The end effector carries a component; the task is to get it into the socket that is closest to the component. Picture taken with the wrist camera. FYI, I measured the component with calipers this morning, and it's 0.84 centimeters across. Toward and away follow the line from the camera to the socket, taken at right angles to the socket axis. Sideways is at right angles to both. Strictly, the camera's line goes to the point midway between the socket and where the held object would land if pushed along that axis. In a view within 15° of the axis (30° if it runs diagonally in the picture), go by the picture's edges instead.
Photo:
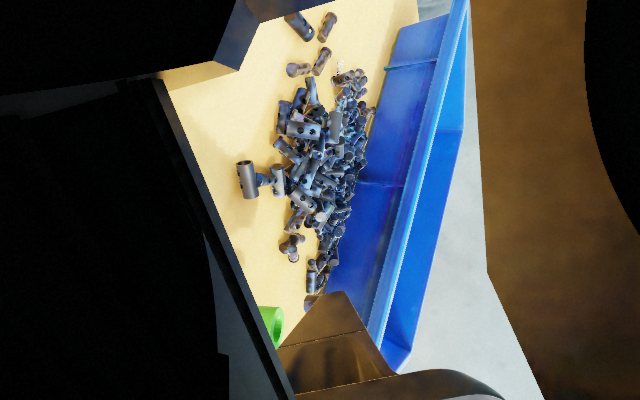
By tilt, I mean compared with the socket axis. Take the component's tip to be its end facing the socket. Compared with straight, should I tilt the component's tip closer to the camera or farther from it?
Closer to the camera.
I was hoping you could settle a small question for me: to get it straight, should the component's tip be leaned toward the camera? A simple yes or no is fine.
Yes
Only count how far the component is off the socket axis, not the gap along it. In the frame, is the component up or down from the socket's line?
It's up from the line in the frame.
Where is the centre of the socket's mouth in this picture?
(277, 329)
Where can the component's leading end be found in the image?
(307, 304)
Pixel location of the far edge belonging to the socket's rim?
(281, 328)
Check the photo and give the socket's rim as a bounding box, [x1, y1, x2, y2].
[273, 316, 281, 342]
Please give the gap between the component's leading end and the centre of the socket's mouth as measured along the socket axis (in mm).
14.2 mm
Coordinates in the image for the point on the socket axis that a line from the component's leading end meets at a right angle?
(307, 331)
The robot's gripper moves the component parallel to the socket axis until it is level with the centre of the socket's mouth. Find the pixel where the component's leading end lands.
(278, 302)
